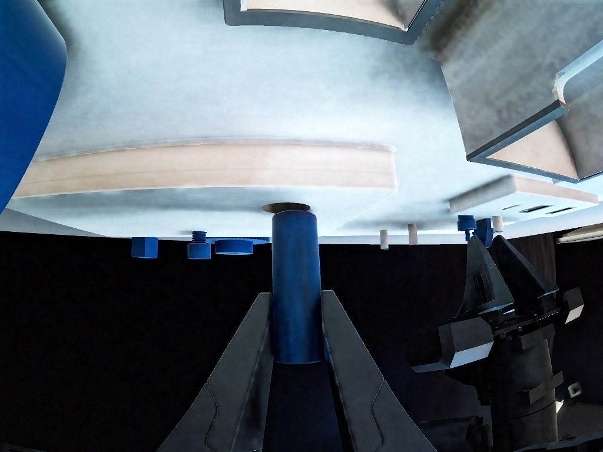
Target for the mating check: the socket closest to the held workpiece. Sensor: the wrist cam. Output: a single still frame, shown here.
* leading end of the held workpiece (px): (294,218)
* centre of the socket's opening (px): (285,208)
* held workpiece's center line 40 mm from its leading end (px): (298,332)
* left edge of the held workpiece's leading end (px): (271,218)
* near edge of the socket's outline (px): (284,202)
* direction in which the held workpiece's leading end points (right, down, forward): [-0.04, -0.94, 0.34]
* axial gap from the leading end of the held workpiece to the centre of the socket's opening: 2 mm
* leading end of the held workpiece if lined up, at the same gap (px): (285,215)
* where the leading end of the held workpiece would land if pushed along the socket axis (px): (294,211)
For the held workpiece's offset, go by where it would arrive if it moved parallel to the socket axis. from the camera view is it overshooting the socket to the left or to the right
to the right
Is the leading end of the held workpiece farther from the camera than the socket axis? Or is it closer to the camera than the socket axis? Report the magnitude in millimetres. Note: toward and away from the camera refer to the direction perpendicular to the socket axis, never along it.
farther, 5 mm
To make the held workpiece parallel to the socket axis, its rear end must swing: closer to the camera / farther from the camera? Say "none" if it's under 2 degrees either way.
farther
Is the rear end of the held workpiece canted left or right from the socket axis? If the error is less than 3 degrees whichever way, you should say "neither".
neither
